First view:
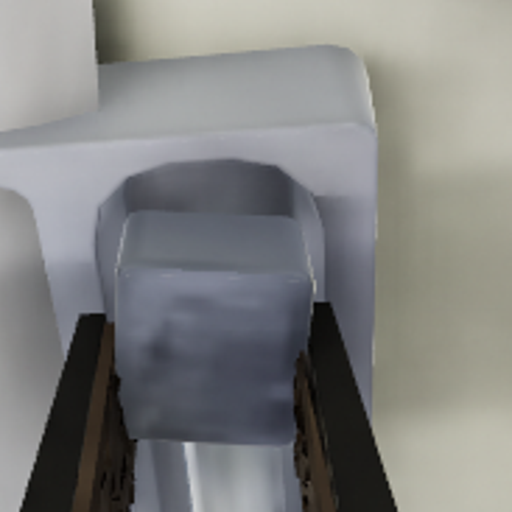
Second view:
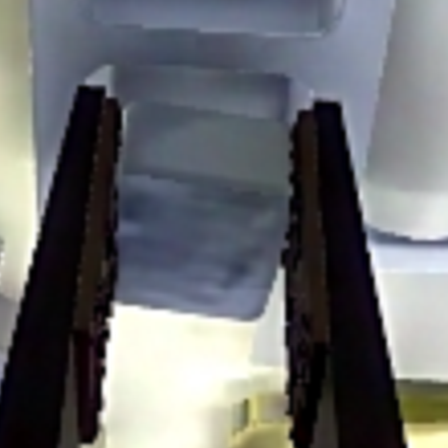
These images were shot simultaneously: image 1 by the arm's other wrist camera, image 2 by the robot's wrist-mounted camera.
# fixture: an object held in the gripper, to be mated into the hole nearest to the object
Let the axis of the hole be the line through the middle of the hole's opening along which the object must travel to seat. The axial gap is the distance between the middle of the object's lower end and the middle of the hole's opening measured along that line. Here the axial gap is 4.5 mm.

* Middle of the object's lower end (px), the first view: [209, 294]
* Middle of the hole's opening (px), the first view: [211, 276]
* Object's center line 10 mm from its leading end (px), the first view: [209, 332]
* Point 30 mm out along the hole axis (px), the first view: [215, 410]
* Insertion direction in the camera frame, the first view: [0.07, -0.46, 0.89]
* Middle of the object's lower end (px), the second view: [198, 174]
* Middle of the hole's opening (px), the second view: [196, 155]
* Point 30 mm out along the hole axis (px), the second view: [188, 292]
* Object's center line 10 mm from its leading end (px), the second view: [196, 220]
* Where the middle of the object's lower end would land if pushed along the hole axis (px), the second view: [199, 155]
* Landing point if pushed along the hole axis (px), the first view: [208, 277]

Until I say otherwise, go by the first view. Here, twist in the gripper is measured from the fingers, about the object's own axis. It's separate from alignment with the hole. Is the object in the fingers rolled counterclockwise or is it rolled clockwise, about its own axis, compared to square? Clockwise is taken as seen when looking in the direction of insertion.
Clockwise

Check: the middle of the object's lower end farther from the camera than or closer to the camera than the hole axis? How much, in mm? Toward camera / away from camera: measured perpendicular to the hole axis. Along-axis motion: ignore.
0 mm
